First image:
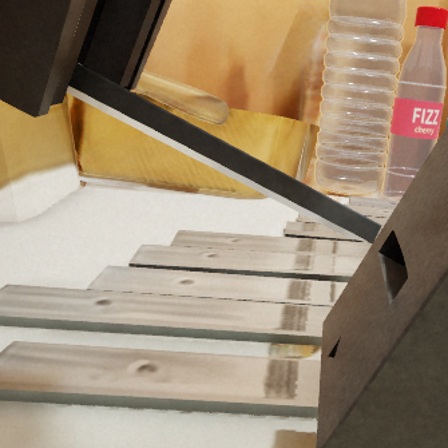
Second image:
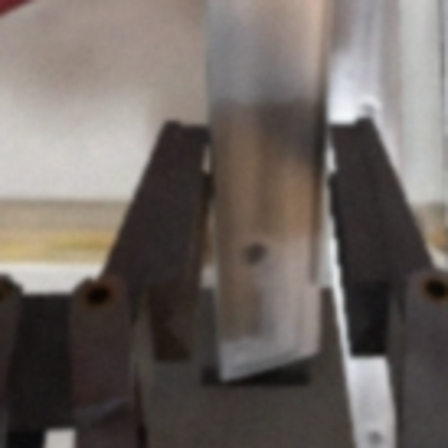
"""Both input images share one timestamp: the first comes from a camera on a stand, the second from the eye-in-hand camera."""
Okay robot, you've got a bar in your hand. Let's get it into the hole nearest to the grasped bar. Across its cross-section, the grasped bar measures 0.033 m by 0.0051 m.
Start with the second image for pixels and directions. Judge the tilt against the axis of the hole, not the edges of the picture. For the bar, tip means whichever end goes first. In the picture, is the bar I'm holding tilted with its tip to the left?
No

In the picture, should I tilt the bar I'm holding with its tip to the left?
Yes

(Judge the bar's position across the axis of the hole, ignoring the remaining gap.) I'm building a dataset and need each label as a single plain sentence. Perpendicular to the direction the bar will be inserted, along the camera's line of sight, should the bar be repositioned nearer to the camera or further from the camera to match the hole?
It should be repositioned further from the camera.

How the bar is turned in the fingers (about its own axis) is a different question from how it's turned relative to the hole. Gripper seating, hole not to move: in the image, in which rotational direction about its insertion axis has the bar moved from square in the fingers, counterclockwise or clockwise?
Counterclockwise

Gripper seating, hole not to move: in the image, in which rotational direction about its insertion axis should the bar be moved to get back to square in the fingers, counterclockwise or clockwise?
Clockwise

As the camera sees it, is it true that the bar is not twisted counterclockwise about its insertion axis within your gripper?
No

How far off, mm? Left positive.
-4 mm

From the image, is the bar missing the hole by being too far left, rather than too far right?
No

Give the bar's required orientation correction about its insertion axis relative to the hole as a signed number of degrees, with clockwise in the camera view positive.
17.3°

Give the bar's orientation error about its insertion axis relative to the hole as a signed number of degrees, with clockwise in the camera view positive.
-17.3°
